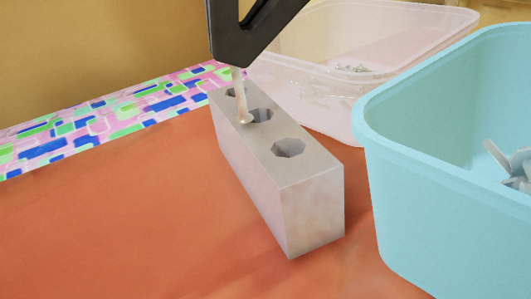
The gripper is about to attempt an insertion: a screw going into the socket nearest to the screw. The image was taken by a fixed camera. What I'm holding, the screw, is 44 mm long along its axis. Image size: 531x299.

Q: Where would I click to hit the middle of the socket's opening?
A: (258, 115)

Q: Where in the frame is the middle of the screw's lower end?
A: (245, 121)

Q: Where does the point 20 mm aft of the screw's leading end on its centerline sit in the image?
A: (237, 79)

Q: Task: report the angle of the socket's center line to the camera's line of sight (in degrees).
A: 61 deg

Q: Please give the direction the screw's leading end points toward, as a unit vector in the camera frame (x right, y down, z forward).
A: [0.14, 0.82, 0.56]

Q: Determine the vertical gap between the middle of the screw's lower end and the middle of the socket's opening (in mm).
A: 2 mm

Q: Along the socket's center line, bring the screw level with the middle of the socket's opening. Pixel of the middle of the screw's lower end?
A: (246, 124)

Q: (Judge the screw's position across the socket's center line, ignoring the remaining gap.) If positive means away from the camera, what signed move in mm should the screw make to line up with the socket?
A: +7 mm

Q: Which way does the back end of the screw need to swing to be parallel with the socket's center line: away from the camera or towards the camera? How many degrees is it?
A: 0 deg

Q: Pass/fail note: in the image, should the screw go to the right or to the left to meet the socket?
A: To the right

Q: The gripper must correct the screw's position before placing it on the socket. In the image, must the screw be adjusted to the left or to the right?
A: To the right
